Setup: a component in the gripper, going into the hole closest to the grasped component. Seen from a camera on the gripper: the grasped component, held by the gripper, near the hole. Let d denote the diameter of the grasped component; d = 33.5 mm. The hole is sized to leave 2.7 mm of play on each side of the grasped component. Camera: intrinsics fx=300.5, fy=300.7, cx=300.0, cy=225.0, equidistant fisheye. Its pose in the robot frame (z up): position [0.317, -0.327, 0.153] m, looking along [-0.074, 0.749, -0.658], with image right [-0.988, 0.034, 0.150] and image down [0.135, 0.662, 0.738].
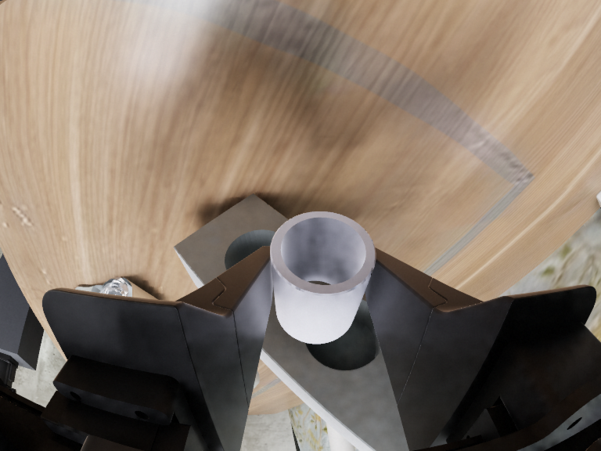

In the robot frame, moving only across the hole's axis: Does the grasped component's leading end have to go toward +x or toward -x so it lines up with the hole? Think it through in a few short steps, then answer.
Move to the right ≈ 14.3 mm, along [-0.95, 0.00, 0.32]
Move further from the camera ≈ -1.6 mm, along [-0.32, 0.00, -0.95]
x: 14.3 × -0.95 + -1.6 × -0.32 = -13.1 mm
Answer: -x
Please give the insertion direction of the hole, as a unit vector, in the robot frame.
[0.00, 1.00, 0.00]
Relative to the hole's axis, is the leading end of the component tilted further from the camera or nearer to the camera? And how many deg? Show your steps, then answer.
Leading end at (315, 307)
30 mm back along its center line: (321, 267)
If it were straight, that would be at (316, 268)
The difference has a component of 1.9 px further from the camera
At about 2.46 px/mm, that's 1.9 / 2.46 = 0.8 mm
Its tail end leans asin(0.8 / 30) = 2° that way, so its leading end points nearer to the camera
Answer: Nearer, 2°
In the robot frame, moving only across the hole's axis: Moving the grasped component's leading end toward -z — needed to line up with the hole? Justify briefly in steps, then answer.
Move to the right ≈ 14.3 mm, along [-0.95, 0.00, 0.32]
Move further from the camera ≈ -1.6 mm, along [-0.32, 0.00, -0.95]
z: 14.3 × 0.32 + -1.6 × -0.95 = 6.1 mm
Answer: No
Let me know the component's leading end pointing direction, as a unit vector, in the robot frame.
[0.06, 1.00, 0.01]
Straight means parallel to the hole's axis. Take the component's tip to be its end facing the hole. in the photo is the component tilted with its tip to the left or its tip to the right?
left
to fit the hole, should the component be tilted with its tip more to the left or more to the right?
right
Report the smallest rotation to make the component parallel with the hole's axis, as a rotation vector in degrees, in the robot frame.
[0, 0, 3]
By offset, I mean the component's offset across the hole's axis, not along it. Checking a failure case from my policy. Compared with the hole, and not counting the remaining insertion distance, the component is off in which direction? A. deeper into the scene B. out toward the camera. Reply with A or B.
A
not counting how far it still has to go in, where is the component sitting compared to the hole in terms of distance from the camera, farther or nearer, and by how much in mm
farther, 1.6 mm
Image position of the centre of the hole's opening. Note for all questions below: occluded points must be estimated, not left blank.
(344, 331)
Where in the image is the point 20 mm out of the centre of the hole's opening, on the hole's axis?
(349, 313)
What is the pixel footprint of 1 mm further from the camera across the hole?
1.9
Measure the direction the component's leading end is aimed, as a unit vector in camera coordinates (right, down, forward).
[-0.02, 0.67, 0.74]
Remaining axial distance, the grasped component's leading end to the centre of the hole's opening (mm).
18.9 mm
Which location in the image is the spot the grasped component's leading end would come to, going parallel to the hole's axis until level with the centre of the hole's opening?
(315, 324)
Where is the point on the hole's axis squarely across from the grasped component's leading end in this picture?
(349, 314)
